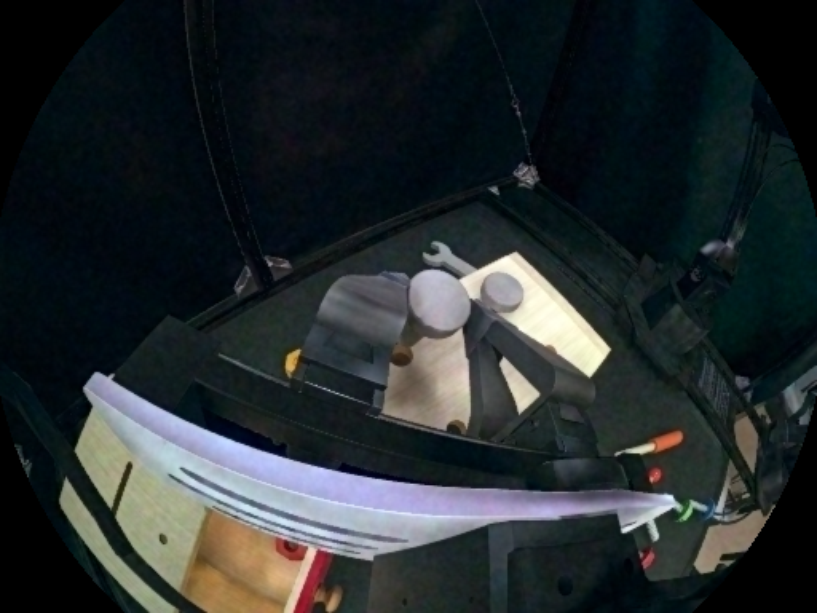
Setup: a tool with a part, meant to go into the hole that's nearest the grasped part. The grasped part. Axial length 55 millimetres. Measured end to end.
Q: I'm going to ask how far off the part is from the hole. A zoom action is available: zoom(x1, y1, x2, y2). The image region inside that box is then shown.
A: zoom(350, 240, 510, 400)
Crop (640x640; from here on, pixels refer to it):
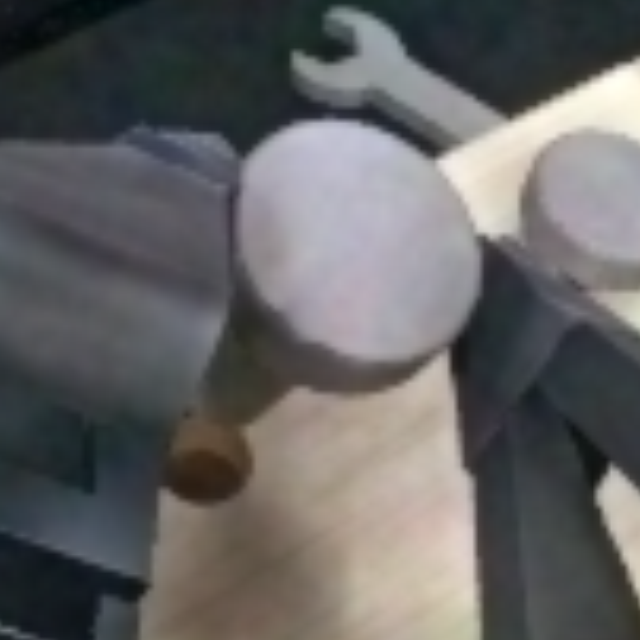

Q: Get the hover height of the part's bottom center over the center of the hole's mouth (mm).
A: 6 mm

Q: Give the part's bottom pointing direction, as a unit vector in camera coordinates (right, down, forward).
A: [-0.30, 0.42, 0.85]

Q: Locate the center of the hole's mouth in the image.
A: (203, 459)

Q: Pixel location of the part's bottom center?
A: (226, 387)

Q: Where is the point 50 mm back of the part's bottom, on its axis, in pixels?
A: (347, 251)

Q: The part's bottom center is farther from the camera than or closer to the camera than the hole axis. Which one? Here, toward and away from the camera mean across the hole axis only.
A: Farther

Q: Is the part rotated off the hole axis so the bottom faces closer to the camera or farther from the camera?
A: Farther

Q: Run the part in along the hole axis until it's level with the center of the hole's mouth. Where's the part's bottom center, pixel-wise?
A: (222, 405)

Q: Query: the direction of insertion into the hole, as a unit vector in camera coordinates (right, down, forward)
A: [-0.11, 0.58, 0.81]

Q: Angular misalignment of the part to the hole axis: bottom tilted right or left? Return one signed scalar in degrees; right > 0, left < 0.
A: -12.9

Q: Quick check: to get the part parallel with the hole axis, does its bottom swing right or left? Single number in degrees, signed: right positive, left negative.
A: 12.9

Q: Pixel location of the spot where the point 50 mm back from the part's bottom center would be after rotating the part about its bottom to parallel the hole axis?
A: (267, 189)
